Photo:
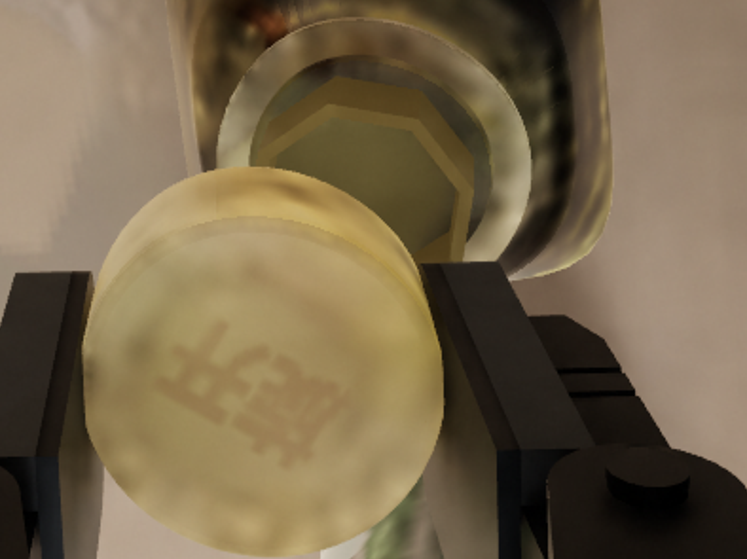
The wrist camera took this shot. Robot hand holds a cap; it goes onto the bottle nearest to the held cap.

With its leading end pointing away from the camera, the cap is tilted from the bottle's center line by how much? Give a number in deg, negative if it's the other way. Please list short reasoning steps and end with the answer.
If it were straight, the cap would be seen about 26° from end-on
It's seen about 19° from end-on
Its rear end leans 26 - 19 = 7° nearer to the camera, so its leading end points further from the camera
Answer: 7

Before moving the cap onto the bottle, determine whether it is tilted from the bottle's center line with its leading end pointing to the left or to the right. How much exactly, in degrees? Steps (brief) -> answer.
Leading end at [258, 325]
10 mm back along its center line: [264, 365]
If it were straight, that would be at [243, 376]
The difference has a component of 18.7 px to the right
At about 12.22 px/mm, that's 18.7 / 12.22 = 1.5 mm
Its rear end leans asin(1.5 / 10) = 9° that way, so its leading end points to the left
Answer: left, 9°

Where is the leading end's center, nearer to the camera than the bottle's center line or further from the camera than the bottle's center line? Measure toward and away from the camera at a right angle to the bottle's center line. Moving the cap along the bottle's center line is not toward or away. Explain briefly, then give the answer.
Leading end at [258, 325], bottle at [358, 212]
Gap along the axis ≈ 34.9 mm
Pushed straight on, it lands at [297, 188]
Its miss has a component of 7.2 px nearer to the camera
Scale that way ≈ 8.7 px/mm
Offset = 7.2 / 8.7 = 0.8 mm
Answer: nearer
